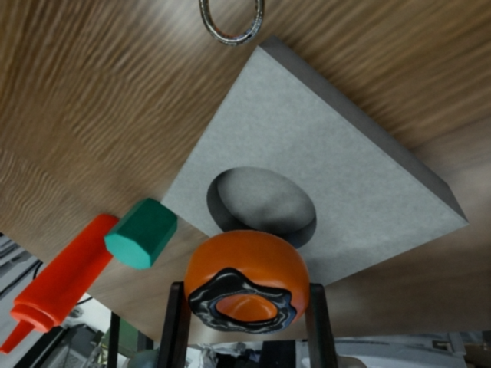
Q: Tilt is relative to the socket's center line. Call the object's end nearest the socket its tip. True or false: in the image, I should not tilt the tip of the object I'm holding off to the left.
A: True

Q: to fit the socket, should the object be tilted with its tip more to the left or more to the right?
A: right

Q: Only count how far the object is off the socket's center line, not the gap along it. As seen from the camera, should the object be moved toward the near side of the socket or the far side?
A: near

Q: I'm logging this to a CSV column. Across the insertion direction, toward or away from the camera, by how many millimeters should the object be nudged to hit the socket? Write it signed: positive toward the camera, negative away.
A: 16.2
